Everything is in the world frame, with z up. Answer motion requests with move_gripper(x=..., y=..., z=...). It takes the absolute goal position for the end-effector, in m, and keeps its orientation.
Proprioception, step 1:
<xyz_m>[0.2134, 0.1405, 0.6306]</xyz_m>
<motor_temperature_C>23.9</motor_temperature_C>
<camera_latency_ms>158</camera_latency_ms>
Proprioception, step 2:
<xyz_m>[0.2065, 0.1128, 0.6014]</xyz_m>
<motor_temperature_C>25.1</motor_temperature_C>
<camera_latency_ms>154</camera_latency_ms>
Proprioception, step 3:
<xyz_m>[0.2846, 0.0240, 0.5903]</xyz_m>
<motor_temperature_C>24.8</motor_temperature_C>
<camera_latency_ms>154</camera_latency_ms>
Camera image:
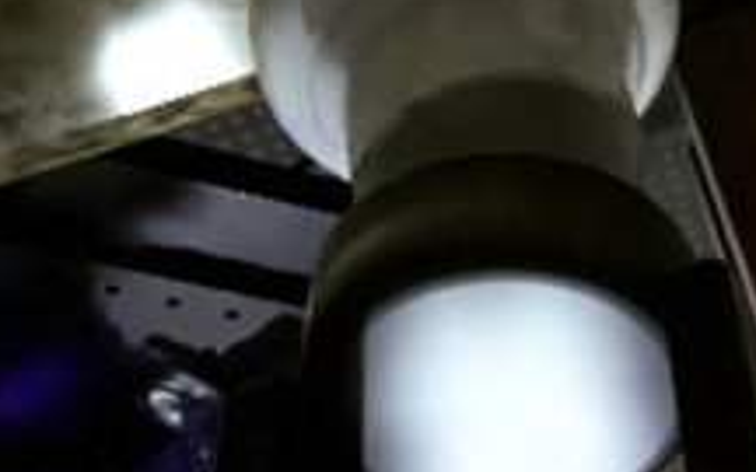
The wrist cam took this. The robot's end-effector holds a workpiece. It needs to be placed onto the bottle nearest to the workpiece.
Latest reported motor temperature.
24.8 C
